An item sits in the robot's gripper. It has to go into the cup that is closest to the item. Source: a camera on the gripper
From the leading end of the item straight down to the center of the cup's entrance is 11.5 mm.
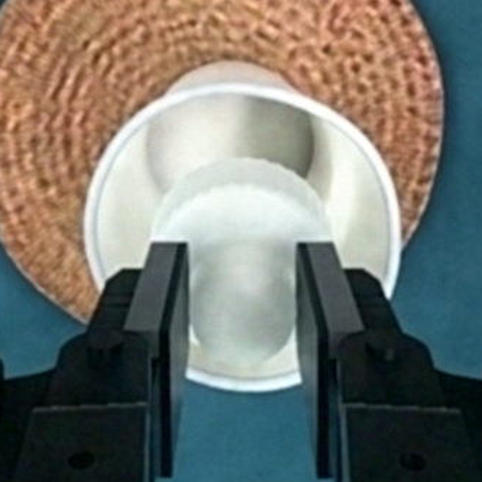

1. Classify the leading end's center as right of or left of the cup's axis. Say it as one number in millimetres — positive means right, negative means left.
-0.1
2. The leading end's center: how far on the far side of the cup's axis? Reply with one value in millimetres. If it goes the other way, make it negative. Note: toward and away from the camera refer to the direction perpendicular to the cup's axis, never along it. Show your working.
Leading end at (241, 241), cup at (242, 240)
Gap along the axis ≈ 11.5 mm
Pushed straight in, it lands at (238, 221)
Its miss has a component of 19.4 px towards the camera
Scale that way ≈ 4.24 px/mm
Offset = 19.4 / 4.24 = 4.6 mm
Answer: -4.6
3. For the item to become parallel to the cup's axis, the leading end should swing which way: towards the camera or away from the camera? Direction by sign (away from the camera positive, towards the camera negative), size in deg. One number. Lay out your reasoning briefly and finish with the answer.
If it were straight, the item would be seen about 22° from end-on
It's seen about 29° from end-on
Its tail end leans 29 - 22 = 7° away from the camera, so its leading end points towards the camera
Answer: 7
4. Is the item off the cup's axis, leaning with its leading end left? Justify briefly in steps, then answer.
Leading end at (241, 241)
30 mm back along its center line: (242, 325)
If it were straight, that would be at (252, 307)
The difference has a component of 12.5 px left
At about 5.65 px/mm, that's 12.5 / 5.65 = 2.2 mm
Its tail end leans asin(2.2 / 30) = 4° that way, so its leading end points right
Answer: No
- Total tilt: 8 degrees
